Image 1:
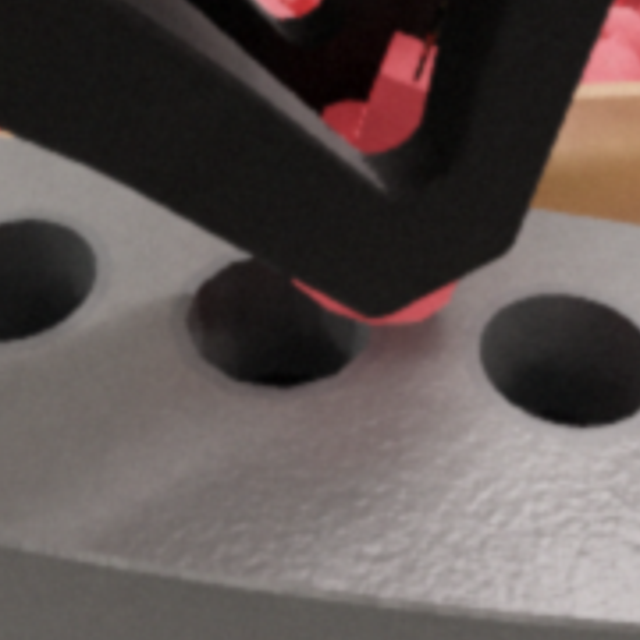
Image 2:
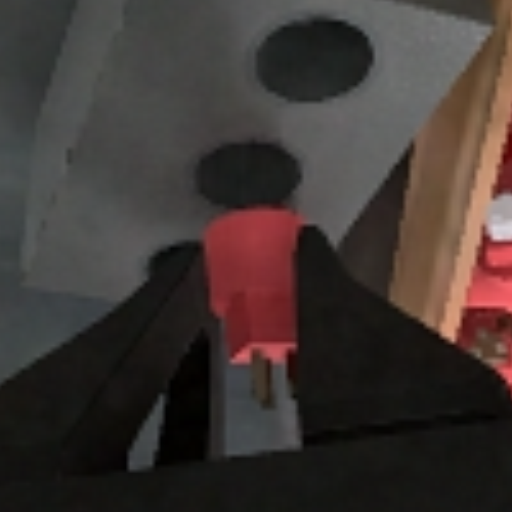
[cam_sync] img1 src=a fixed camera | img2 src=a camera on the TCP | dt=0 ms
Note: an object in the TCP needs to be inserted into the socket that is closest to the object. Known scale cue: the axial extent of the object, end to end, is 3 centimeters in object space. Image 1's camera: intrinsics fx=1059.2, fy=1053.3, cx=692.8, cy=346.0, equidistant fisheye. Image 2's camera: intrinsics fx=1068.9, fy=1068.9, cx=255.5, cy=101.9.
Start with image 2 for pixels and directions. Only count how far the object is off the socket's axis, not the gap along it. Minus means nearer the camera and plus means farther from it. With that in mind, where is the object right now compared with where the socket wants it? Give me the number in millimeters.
+8.0 mm
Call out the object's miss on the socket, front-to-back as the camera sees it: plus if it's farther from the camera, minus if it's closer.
+8.0 mm
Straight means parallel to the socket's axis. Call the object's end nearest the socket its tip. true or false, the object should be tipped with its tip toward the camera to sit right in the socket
false
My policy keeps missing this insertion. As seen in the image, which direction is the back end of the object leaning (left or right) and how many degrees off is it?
Right, 2 degrees
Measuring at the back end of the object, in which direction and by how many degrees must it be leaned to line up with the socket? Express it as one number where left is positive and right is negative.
+2°
